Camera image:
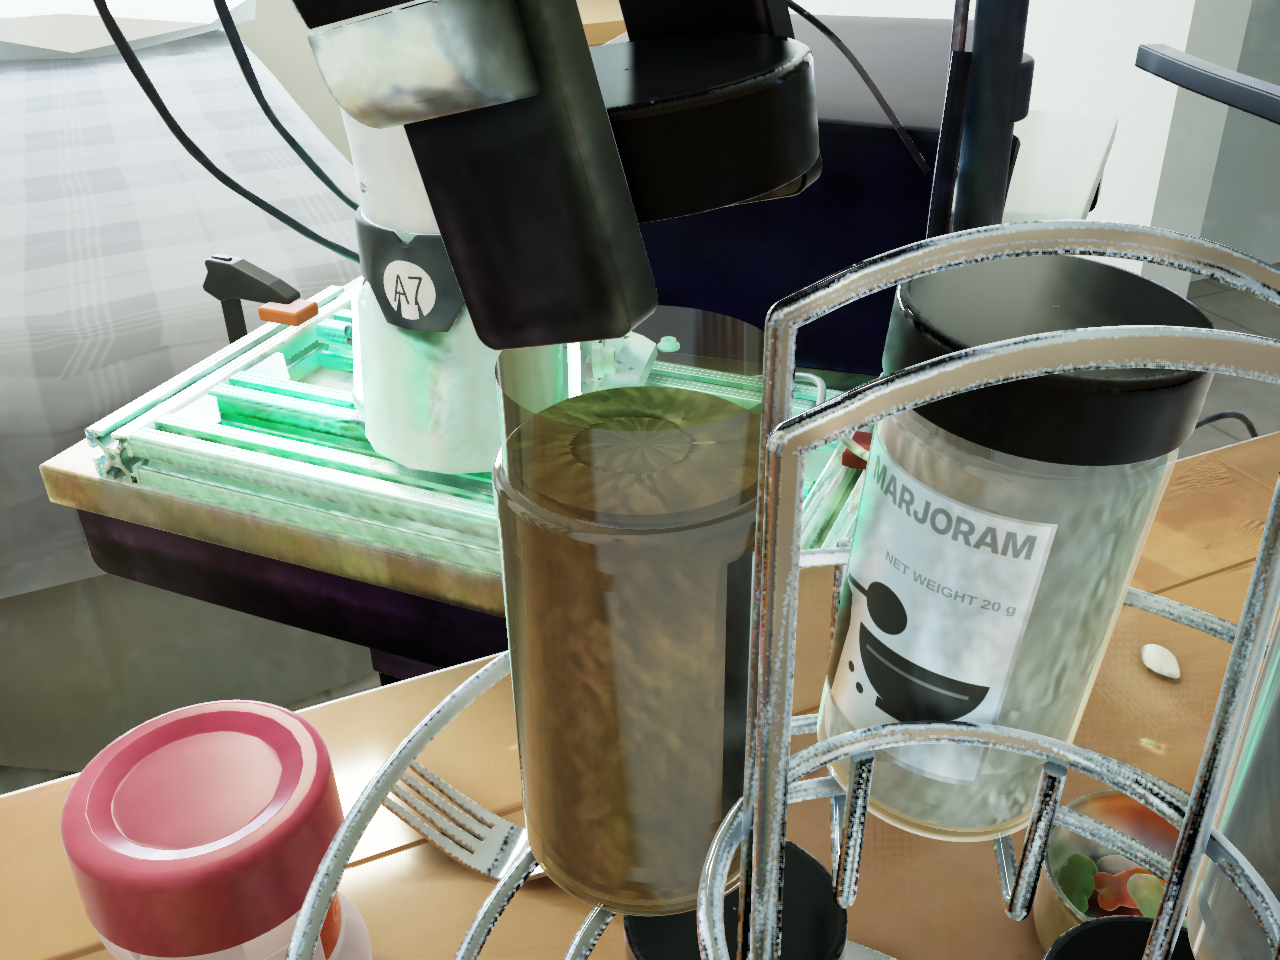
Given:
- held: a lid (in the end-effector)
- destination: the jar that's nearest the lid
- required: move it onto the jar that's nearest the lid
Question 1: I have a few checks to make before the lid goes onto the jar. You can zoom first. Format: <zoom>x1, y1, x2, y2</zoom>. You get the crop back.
<zoom>390, 30, 1040, 680</zoom>
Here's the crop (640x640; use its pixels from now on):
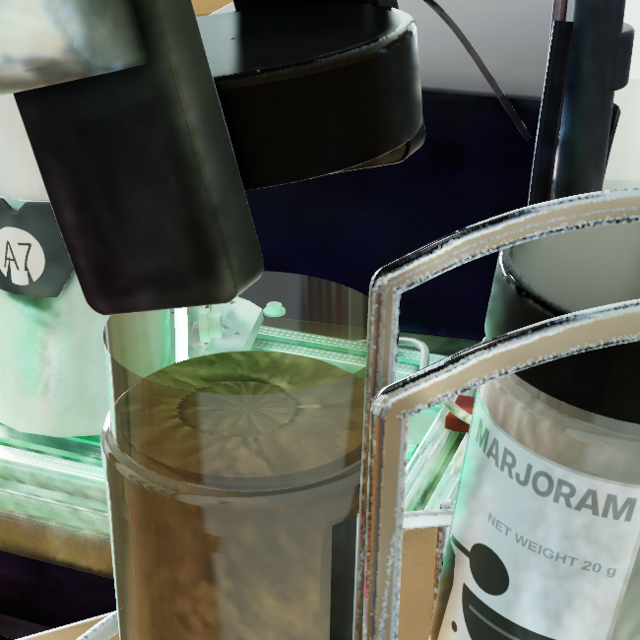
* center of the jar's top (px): [248, 407]
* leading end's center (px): [245, 139]
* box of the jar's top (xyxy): [120, 350, 377, 475]
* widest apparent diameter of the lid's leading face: 353 px
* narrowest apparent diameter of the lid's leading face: 91 px
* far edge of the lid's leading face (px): [245, 99]
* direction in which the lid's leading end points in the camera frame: [0.13, 0.87, 0.48]
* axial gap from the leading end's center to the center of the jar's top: 39.1 mm
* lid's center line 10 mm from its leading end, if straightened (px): [244, 59]
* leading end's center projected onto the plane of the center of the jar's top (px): [251, 407]
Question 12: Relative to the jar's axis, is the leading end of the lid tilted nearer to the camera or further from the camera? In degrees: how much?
2 degrees nearer
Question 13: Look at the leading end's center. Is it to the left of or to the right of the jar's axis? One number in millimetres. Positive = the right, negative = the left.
0.4
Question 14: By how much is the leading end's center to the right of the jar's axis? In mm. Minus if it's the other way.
0.4
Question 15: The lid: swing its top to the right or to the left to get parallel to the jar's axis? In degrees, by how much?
6 degrees right
